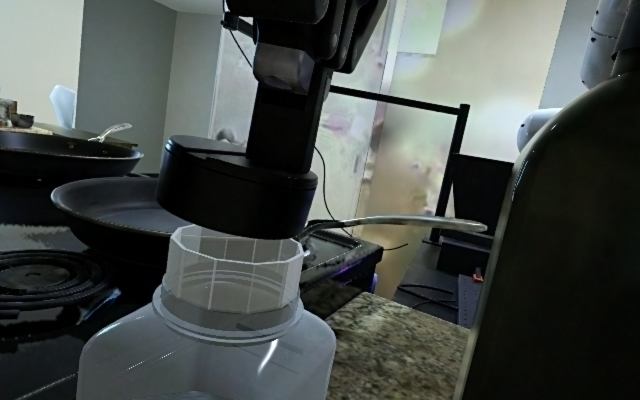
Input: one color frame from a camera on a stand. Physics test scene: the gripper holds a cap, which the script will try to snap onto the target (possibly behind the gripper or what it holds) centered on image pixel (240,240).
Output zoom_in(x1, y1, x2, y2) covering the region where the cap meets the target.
zoom_in(60, 20, 380, 340)
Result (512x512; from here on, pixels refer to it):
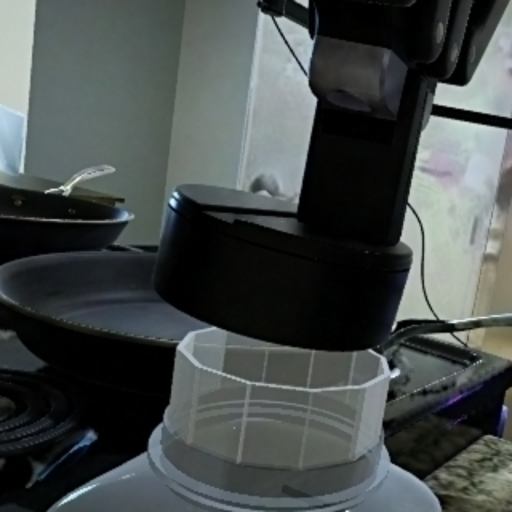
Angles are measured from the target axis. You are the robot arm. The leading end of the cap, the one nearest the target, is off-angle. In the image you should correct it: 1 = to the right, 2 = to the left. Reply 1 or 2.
1
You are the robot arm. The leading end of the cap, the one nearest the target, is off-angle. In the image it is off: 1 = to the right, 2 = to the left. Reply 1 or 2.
2
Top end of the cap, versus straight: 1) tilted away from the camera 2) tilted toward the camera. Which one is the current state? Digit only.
2
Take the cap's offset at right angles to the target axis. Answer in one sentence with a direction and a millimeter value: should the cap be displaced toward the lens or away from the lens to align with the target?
It should be displaced 2.5 mm toward the lens.
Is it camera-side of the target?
No.
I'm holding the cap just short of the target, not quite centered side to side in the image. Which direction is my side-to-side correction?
Rightward.
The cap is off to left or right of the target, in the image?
Left
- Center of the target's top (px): (288, 353)
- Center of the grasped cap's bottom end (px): (276, 305)
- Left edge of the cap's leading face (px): (153, 276)
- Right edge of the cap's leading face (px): (388, 332)
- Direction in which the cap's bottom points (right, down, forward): [-0.28, 0.94, 0.18]
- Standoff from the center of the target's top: 10.3 mm
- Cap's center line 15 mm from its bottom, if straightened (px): (285, 243)
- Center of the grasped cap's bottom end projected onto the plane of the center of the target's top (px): (270, 347)
